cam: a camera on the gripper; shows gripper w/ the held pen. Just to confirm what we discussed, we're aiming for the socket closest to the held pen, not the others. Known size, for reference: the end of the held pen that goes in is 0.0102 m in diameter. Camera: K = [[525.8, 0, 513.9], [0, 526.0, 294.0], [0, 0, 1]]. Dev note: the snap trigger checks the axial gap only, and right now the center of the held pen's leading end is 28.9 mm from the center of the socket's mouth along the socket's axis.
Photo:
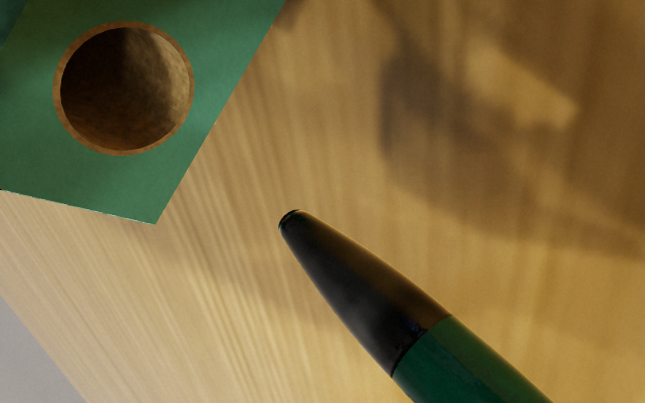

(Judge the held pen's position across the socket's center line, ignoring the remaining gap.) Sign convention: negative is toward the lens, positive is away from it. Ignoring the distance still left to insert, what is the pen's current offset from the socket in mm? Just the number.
-1

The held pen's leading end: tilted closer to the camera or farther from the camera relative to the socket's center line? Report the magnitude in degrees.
0°

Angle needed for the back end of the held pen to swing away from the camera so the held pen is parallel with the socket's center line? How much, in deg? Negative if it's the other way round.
0

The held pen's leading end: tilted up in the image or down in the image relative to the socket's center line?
Up

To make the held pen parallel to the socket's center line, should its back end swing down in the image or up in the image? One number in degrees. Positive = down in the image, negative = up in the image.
-9
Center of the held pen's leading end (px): (288, 218)
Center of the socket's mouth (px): (131, 92)
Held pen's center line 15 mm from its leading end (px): (377, 302)
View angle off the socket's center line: 40°
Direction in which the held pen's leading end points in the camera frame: [-0.74, -0.65, 0.19]
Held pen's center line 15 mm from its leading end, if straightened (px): (391, 285)
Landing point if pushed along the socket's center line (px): (114, 104)
